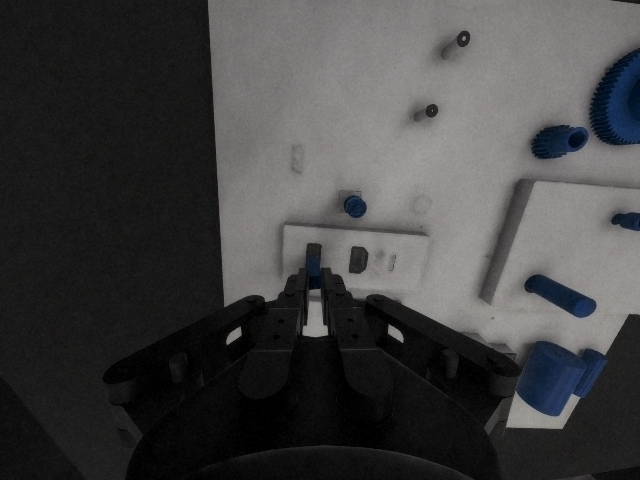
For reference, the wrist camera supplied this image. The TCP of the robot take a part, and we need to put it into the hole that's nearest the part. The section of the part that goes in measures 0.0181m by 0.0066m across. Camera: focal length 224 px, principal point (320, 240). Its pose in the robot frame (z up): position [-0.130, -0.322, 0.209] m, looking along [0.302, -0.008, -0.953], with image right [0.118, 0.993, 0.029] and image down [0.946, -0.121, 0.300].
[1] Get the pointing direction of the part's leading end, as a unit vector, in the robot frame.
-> [0.00, -0.02, -1.00]
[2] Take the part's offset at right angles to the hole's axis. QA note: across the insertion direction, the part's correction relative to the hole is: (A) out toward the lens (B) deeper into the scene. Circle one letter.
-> A
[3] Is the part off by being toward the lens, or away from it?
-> Away from the lens, 3.2 mm.
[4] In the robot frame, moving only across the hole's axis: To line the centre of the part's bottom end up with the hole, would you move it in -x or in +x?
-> -x
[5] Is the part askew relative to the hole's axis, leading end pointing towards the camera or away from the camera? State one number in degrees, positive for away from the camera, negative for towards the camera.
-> 0
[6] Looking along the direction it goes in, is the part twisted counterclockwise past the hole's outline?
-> Yes.
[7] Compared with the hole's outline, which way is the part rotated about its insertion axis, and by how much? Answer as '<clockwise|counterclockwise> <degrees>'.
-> counterclockwise 11
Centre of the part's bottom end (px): (313, 265)
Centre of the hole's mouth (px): (313, 257)
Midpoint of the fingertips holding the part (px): (315, 284)
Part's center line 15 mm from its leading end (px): (314, 274)
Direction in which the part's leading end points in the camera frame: [-0.05, -0.30, 0.95]
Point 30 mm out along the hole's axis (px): (313, 274)
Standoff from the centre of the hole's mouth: 9.2 mm
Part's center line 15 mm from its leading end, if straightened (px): (313, 274)
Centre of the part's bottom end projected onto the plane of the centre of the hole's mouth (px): (313, 261)
